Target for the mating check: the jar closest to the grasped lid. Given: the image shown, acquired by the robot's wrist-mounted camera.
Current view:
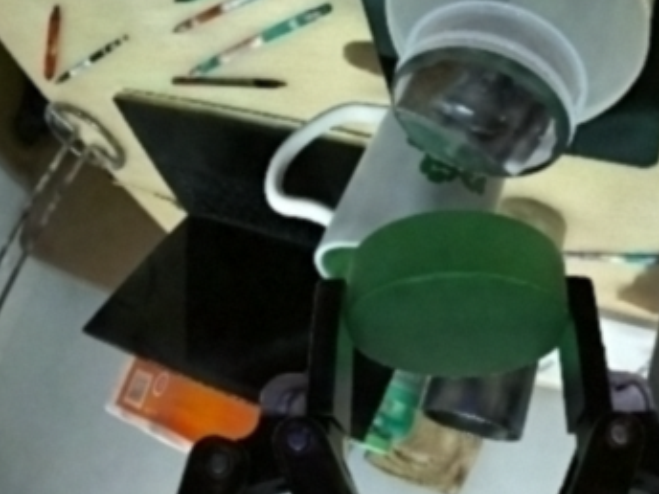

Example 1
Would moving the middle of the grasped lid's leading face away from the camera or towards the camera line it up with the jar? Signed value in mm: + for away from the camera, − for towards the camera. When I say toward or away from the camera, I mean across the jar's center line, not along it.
-31
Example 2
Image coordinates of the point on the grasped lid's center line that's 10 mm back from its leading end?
(457, 308)
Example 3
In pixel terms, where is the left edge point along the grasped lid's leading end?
(349, 266)
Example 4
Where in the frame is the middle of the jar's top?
(476, 121)
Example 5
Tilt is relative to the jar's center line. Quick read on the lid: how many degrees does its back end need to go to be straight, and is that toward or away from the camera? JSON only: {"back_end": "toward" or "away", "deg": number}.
{"back_end": "away", "deg": 10}
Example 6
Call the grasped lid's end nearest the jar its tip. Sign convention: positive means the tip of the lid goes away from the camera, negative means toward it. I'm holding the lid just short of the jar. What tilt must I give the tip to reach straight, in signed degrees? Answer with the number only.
-10
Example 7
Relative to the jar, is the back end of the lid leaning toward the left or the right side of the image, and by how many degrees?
Toward the right side, 15 degrees
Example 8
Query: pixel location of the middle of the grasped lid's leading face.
(457, 277)
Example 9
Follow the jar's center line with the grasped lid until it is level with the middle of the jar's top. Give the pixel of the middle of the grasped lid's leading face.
(484, 192)
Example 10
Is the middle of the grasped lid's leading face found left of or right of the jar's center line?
right
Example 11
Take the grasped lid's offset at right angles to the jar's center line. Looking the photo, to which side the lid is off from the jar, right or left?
Right
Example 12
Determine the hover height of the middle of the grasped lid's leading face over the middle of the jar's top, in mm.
30
